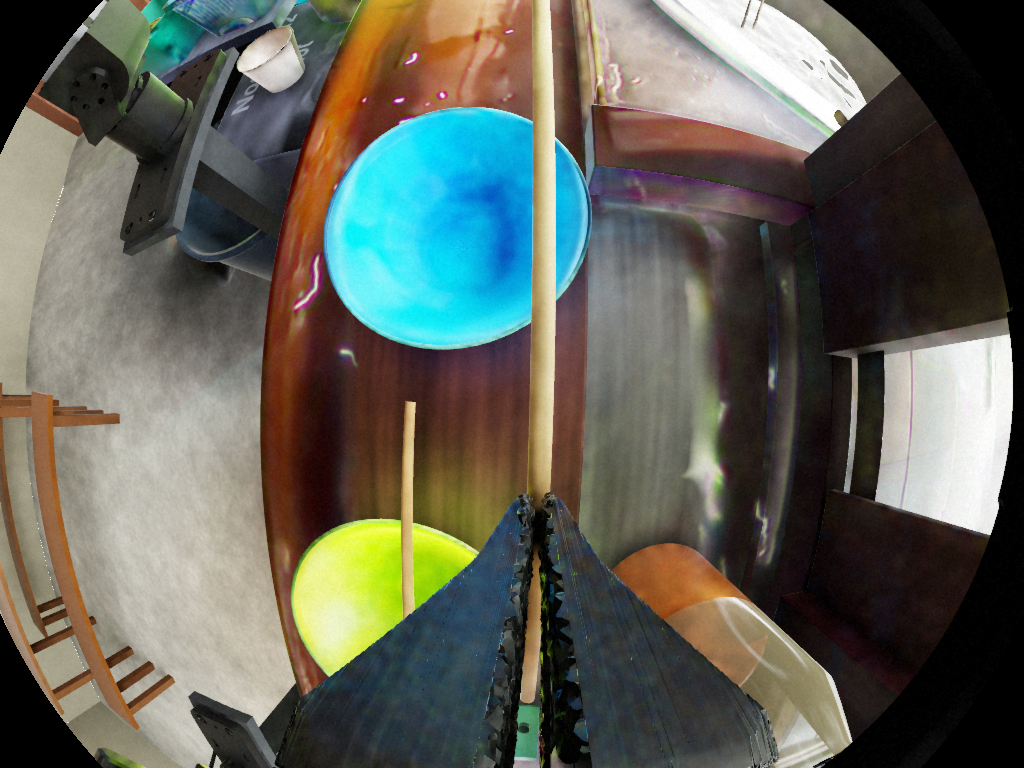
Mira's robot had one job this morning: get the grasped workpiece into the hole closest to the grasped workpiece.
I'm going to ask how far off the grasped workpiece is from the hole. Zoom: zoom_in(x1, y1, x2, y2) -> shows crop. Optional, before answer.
zoom_in(480, 660, 580, 760)
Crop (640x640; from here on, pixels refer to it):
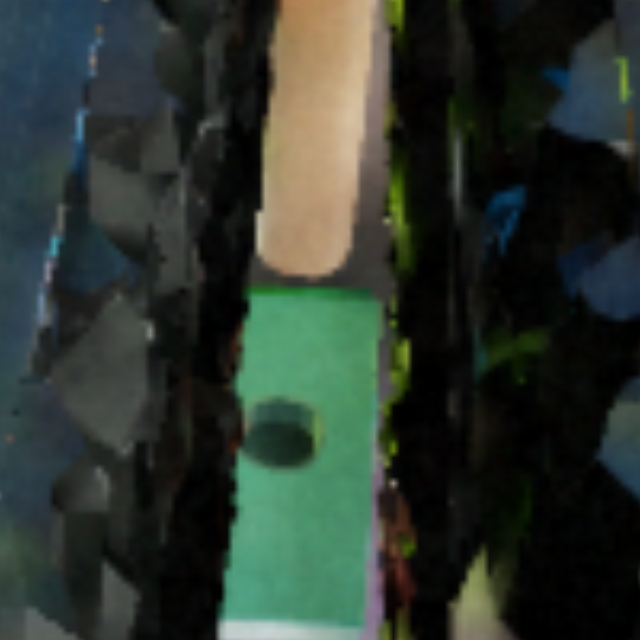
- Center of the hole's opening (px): [280, 433]
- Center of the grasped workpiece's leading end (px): [304, 237]
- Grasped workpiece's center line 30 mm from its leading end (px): [317, 35]
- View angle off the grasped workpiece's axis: 26 deg
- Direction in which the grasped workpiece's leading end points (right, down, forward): [0.00, 0.95, 0.30]
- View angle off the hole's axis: 13 deg
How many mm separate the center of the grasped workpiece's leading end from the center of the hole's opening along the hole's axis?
Hard to tell when looking along the axis: roughly 65 to 93 mm. A look from the side would help.
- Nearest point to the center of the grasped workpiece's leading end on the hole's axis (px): [320, 201]
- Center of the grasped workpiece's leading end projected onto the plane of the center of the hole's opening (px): [268, 459]
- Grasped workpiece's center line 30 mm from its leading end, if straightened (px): [325, 97]
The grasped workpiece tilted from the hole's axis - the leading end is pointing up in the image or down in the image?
Down
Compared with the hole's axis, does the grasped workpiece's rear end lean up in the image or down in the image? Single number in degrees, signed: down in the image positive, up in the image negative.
-9
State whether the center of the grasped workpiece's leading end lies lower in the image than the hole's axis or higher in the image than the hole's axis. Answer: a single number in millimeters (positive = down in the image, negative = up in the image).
2.9
